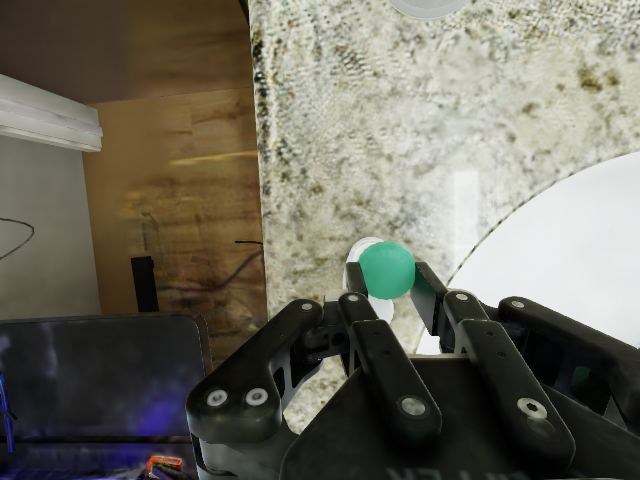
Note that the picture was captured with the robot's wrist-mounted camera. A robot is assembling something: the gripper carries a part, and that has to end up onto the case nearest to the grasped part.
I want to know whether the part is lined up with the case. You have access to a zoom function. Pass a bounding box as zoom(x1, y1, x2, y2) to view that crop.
zoom(310, 210, 410, 310)
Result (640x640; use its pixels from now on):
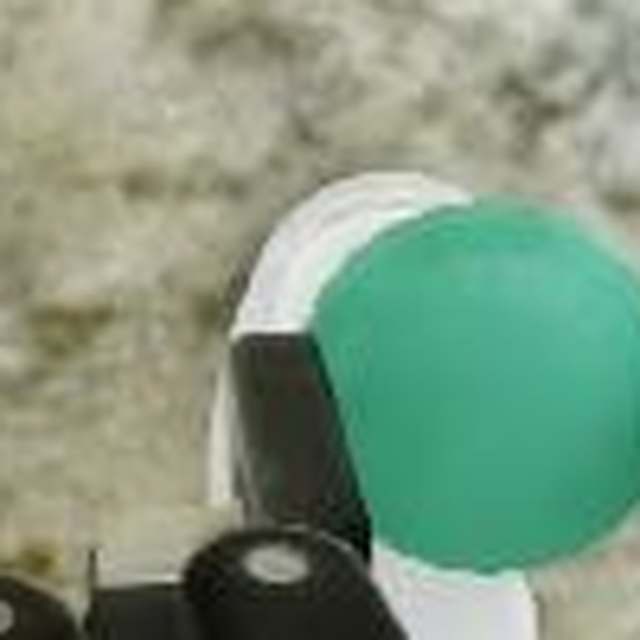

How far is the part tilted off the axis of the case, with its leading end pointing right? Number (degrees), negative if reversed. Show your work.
Leading end at (480, 374)
10 mm back along its center line: (496, 423)
If it were straight, that would be at (490, 398)
The difference has a component of 7.2 px right
At about 12.68 px/mm, that's 7.2 / 12.68 = 0.6 mm
Its rear end leans asin(0.6 / 10) = 3° that way, so its leading end points left
Answer: -3

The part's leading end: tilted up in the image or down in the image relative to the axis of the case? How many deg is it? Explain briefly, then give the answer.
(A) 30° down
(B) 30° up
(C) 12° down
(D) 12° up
Leading end at (480, 374)
10 mm back along its center line: (496, 423)
If it were straight, that would be at (490, 398)
The difference has a component of 25.7 px down in the image
At about 12.21 px/mm, that's 25.7 / 12.21 = 2.1 mm
Its rear end leans asin(2.1 / 10) = 12° that way, so its leading end points up in the image
Answer: D

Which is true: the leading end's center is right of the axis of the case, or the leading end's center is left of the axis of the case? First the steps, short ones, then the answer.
Leading end at (480, 374), case at (393, 329)
Gap along the axis ≈ 29.8 mm
Pushed straight on, it lands at (458, 315)
Its miss has a component of 64.5 px right
Scale that way ≈ 10.12 px/mm
Offset = 64.5 / 10.12 = 6.4 mm
Answer: right
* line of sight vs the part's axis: 25°
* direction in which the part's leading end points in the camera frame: [0.07, -0.31, 0.95]
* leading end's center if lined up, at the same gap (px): (404, 390)
